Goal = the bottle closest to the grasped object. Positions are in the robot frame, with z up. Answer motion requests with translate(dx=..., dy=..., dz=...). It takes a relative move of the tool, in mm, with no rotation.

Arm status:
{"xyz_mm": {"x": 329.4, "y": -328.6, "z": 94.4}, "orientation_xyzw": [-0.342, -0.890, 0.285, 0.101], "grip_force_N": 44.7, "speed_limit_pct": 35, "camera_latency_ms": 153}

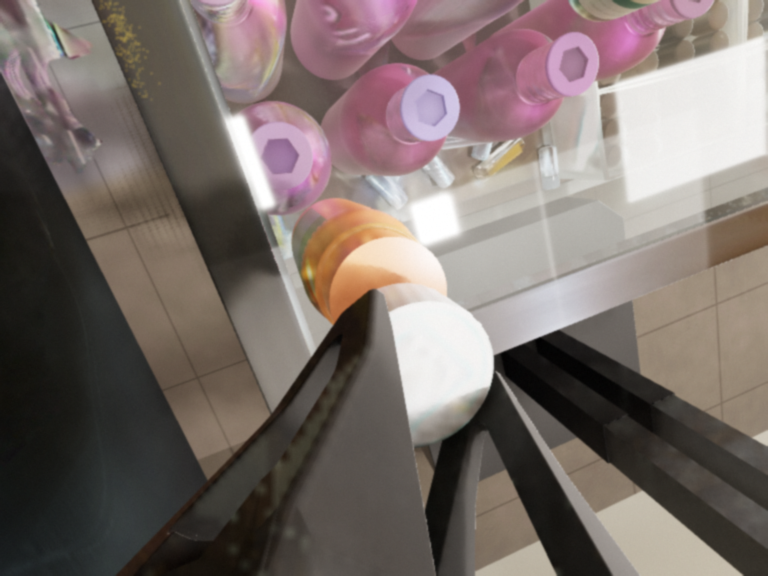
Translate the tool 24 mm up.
translate(dx=0.0, dy=0.0, dz=24.0)
